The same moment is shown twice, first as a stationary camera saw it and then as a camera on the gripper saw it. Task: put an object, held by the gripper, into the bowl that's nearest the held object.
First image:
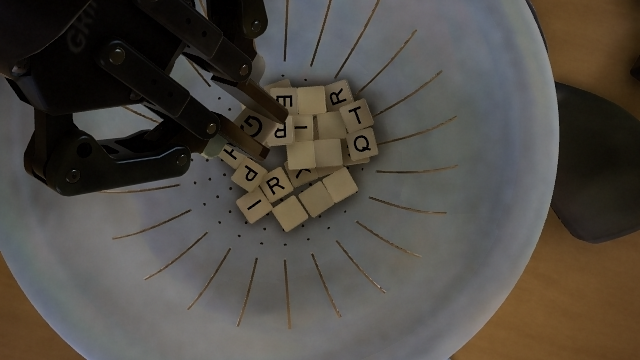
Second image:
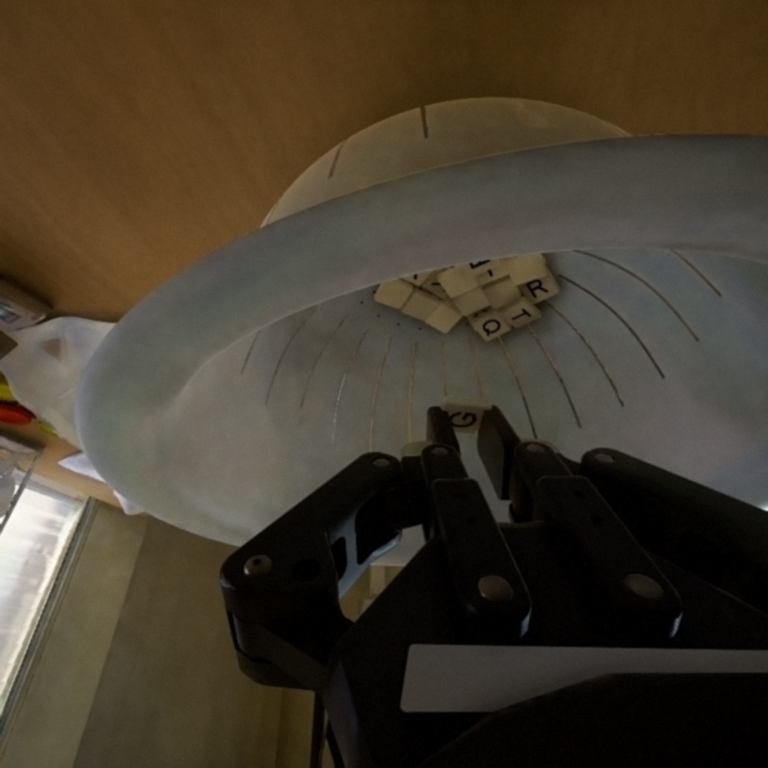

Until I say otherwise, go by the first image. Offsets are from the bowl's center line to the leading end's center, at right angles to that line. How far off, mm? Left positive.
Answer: 11.7 mm
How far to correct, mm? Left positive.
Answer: -11.7 mm
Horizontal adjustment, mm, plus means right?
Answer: 11.7 mm
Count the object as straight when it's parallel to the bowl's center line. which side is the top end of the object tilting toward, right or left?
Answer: left
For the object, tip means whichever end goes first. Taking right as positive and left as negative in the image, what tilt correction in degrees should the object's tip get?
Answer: -5°
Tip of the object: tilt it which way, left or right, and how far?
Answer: 5° to the left
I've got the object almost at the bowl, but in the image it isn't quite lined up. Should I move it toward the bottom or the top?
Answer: bottom
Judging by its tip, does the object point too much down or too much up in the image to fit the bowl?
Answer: down
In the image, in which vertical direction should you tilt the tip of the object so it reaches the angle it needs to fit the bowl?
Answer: Up
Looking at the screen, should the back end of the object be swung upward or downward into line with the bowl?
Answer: downward
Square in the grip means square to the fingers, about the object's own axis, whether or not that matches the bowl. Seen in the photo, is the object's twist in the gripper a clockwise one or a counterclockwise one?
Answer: It's a clockwise twist.
